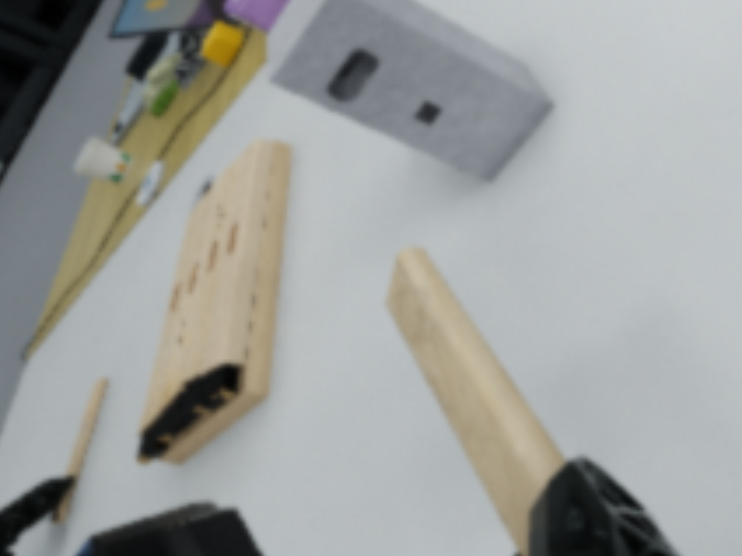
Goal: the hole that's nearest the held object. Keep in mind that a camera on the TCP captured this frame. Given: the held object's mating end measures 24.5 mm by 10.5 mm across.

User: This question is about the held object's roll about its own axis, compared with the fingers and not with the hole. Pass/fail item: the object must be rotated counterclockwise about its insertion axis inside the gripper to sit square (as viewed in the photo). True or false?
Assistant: False

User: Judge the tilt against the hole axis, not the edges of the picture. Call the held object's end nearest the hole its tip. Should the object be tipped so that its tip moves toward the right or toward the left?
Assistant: Its tip should move toward the right.

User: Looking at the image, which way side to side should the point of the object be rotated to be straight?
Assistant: Right

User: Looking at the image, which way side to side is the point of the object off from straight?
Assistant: Left

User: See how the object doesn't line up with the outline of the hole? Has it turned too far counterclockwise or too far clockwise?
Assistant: counterclockwise

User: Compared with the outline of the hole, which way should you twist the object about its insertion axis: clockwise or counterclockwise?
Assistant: Twist it clockwise.

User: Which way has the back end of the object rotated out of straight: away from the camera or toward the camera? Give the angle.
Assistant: Toward the camera, 2°

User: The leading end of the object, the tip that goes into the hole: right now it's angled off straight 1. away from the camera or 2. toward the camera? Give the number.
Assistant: 1

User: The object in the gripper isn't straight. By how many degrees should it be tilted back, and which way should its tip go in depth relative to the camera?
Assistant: 2°, tip toward the camera
